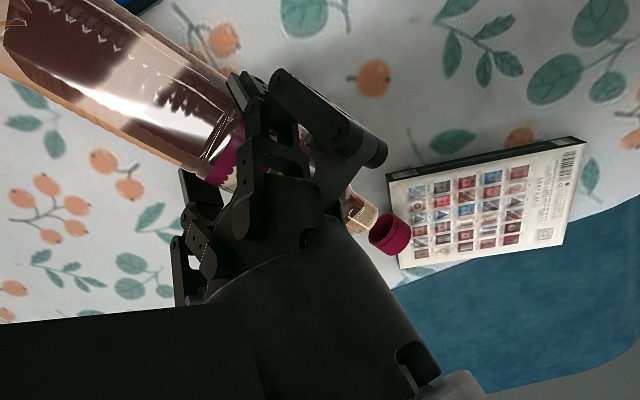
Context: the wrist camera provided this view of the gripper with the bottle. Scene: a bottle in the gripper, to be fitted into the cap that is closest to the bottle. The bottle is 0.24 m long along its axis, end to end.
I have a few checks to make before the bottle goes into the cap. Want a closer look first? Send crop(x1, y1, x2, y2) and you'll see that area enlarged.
crop(310, 170, 410, 270)
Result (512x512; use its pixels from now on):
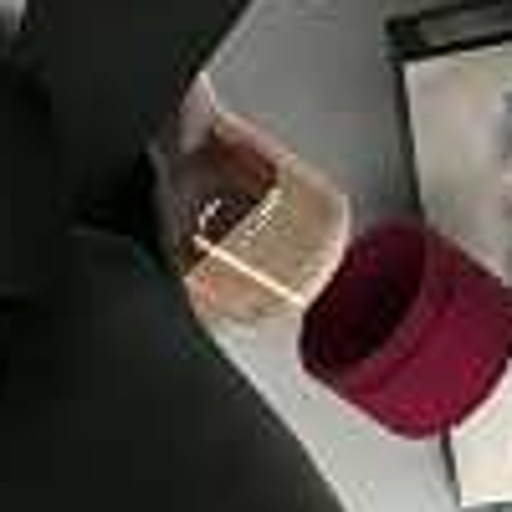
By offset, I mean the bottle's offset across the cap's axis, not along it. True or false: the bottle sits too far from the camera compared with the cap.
True
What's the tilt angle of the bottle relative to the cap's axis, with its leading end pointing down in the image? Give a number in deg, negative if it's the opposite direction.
-4
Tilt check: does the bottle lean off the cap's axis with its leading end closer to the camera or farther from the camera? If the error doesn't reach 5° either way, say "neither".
Farther
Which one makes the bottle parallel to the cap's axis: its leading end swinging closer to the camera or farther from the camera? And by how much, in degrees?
Closer, 8°
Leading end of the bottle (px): [292, 251]
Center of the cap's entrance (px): [365, 297]
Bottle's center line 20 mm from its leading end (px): [200, 197]
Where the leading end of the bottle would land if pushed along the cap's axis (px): [341, 285]
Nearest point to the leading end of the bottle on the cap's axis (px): [314, 262]
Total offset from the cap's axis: 8.7 mm
